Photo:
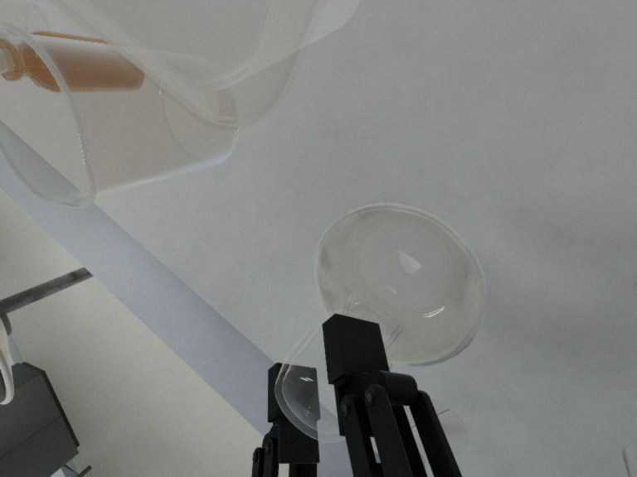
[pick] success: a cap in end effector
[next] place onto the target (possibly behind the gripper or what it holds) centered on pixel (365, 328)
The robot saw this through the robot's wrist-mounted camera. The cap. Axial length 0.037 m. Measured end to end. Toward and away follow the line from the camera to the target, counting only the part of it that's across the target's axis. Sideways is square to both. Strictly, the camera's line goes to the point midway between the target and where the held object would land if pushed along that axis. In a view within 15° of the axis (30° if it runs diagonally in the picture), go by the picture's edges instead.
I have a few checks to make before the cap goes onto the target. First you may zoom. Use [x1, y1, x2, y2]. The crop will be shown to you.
[240, 200, 450, 410]
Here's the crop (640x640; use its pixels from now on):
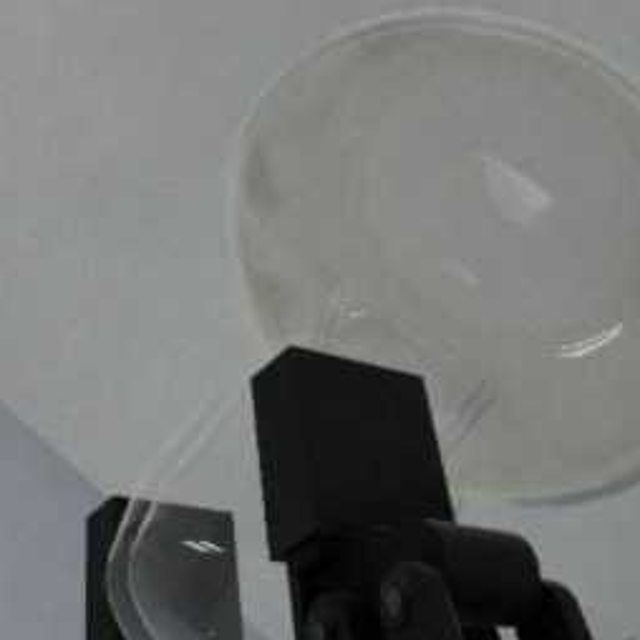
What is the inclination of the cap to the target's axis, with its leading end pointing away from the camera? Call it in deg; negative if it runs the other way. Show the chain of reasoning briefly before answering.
Leading end at [343, 441]
30 mm back along its center line: [232, 604]
If it were straight, that would be at [238, 605]
The difference has a component of 2.9 px further from the camera
At about 5.87 px/mm, that's 2.9 / 5.87 = 0.5 mm
Its rear end leans asin(0.5 / 30) = 1° that way, so its leading end points nearer to the camera
Answer: -1
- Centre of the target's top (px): [382, 392]
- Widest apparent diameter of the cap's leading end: 261 px
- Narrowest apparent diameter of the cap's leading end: 181 px
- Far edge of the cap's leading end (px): [297, 514]
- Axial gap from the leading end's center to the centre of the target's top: 10.1 mm
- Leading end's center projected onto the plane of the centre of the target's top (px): [371, 398]
